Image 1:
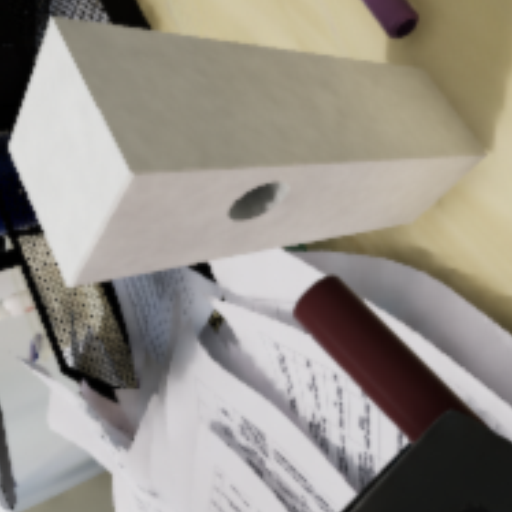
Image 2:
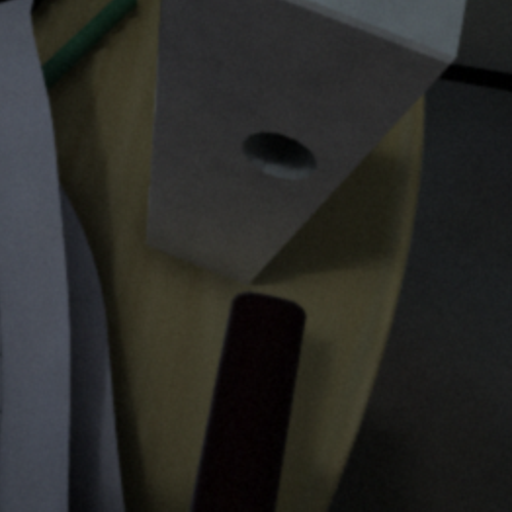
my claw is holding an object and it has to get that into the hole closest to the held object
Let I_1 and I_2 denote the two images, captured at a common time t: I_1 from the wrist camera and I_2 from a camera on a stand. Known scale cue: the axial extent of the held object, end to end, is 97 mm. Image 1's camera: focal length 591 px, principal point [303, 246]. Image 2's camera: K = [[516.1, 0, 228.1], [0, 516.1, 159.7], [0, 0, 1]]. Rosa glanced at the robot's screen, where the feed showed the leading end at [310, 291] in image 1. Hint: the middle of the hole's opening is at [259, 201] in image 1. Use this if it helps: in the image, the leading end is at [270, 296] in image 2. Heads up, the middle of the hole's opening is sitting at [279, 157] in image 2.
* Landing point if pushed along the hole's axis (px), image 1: [251, 189]

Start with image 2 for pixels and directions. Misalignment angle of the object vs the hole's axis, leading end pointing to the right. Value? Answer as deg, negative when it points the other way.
-7

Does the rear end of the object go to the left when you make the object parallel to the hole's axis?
Yes

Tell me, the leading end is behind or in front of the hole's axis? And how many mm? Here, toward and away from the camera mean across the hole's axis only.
4.4 mm in front

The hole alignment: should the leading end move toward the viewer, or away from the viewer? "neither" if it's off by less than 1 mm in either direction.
Away
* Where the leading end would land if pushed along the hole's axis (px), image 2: [314, 154]
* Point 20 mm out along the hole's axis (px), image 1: [305, 281]
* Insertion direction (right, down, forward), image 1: [-0.48, -0.81, 0.32]
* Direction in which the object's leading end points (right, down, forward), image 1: [-0.68, -0.68, 0.27]
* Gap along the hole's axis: 24.1 mm
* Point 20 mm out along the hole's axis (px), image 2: [242, 266]
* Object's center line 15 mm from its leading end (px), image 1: [367, 350]

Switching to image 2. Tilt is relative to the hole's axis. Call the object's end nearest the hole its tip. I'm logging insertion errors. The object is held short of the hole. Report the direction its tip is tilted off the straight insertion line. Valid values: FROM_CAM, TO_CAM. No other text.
TO_CAM

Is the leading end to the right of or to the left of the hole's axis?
Right
